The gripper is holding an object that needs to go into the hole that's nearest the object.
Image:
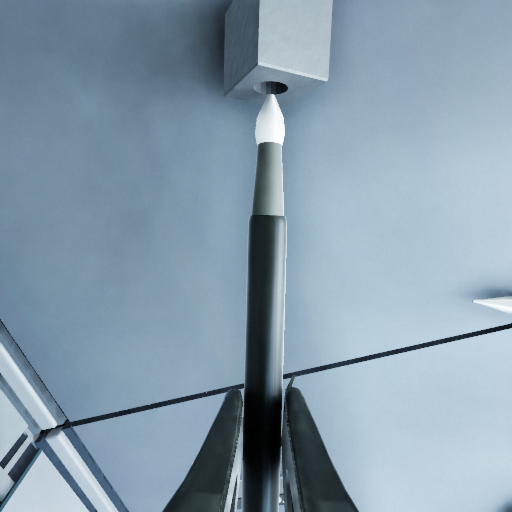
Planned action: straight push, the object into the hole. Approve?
Not yet. Tilt the object's back end 3.7° away from the camera, pivoting on its leading end. Then push it straight in.
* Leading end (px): (270, 95)
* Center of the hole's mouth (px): (270, 88)
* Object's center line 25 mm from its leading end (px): (268, 190)
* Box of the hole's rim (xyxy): [253, 81, 288, 94]
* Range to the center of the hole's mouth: 9.8 cm
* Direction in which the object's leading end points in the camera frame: [0.02, -1.00, -0.06]
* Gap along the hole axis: 2.0 mm
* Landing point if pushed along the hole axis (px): (271, 87)
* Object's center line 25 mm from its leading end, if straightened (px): (267, 190)
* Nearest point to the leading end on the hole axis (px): (270, 96)
